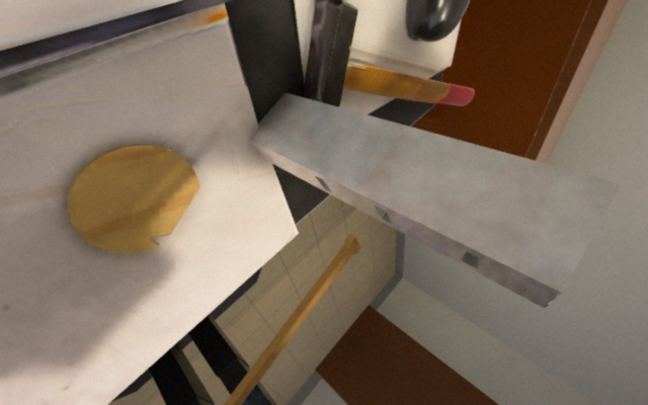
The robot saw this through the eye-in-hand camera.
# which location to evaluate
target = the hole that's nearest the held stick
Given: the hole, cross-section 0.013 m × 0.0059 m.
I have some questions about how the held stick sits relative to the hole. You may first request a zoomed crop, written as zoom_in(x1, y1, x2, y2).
zoom_in(270, 160, 420, 310)
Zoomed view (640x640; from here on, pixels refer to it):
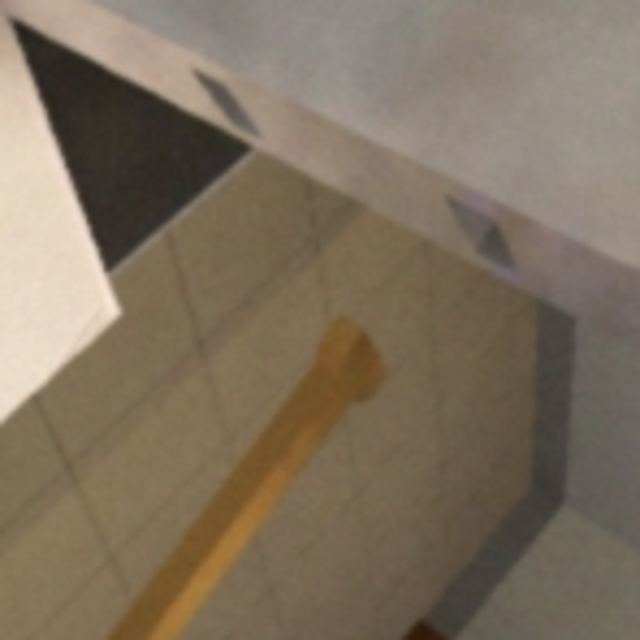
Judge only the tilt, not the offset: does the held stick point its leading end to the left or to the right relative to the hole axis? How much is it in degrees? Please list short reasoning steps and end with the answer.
Leading end at [365, 343]
30 mm back along its center line: [168, 608]
If it were straight, that would be at [175, 611]
The difference has a component of 6.7 px to the left
At about 11.31 px/mm, that's 6.7 / 11.31 = 0.6 mm
Its rear end leans asin(0.6 / 30) = 1° that way, so its leading end points to the right
Answer: 1 degree right
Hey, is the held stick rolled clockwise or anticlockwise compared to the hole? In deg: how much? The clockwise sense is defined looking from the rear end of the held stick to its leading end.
1 degree clockwise
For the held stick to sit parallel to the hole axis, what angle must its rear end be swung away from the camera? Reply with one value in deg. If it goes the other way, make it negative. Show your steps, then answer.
If it were straight, the held stick would be seen about 82° from end-on
It's seen about 78° from end-on
Its rear end leans 82 - 78 = 4° nearer to the camera, so its leading end points further from the camera
Answer: 4
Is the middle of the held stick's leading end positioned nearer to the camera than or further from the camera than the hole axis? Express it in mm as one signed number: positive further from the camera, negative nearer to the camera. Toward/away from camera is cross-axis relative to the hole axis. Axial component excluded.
-0.6
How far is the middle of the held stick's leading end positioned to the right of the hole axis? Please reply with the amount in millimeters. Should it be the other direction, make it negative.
-3.2
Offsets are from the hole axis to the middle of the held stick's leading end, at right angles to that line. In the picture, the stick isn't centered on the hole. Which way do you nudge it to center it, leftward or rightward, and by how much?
Rightward, 3.2 mm
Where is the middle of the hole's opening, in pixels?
[483, 235]
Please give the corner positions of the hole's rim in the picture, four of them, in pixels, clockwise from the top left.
[442, 192], [493, 218], [522, 277], [474, 251]
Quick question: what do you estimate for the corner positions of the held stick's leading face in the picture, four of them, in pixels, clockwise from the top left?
[339, 313], [364, 328], [390, 372], [366, 357]
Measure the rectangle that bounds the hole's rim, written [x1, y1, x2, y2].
[442, 192, 522, 277]
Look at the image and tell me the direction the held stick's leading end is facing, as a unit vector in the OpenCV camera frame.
[0.61, -0.75, 0.24]
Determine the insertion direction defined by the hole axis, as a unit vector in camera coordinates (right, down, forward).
[0.60, -0.78, 0.18]
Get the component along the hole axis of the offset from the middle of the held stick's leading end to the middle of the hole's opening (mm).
15.4
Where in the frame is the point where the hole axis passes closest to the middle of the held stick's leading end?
[393, 364]
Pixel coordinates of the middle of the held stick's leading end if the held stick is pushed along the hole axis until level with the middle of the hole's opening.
[457, 215]
